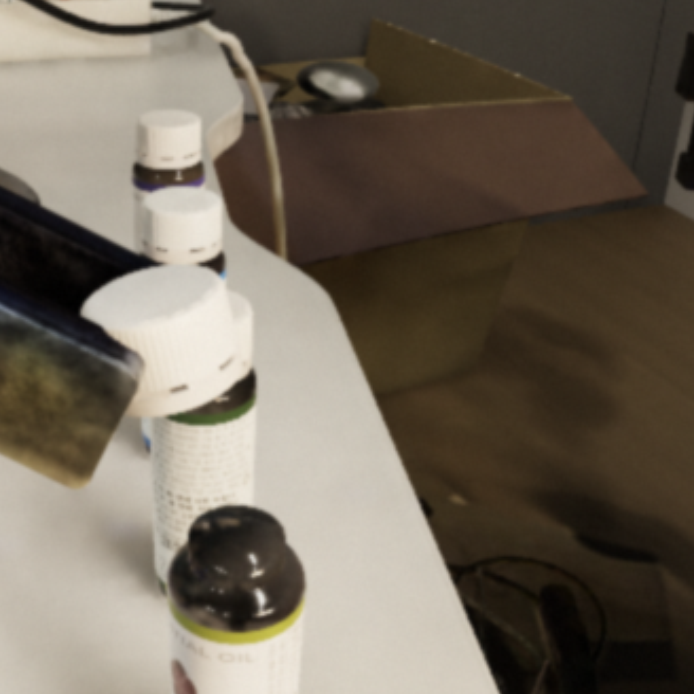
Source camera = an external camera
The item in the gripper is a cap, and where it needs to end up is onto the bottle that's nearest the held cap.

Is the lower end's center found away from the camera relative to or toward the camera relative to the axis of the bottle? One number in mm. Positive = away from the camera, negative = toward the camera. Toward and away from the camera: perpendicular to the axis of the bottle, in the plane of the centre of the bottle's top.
-1

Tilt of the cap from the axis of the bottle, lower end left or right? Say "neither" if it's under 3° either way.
Right

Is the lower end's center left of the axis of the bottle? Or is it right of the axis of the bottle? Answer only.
Left

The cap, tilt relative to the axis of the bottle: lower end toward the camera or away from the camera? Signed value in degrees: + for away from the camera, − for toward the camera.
-3
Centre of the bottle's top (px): (236, 535)
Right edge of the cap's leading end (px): (243, 365)
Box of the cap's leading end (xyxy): [100, 343, 242, 417]
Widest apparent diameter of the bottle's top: 98 px
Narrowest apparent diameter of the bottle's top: 63 px
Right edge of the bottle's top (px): (286, 535)
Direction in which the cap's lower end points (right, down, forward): [0.15, 0.81, 0.56]
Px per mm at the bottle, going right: 6.1
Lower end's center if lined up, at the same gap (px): (240, 375)
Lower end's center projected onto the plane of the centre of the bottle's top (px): (175, 538)
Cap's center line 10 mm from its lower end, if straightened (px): (170, 318)
